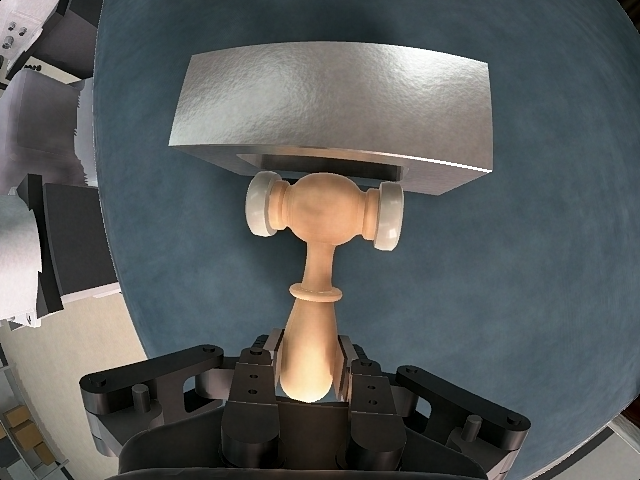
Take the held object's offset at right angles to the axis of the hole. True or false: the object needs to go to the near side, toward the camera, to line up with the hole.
True
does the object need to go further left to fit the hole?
yes
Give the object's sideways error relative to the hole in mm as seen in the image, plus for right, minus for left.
+3.1 mm
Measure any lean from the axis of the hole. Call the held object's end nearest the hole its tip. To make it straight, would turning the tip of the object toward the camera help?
Yes
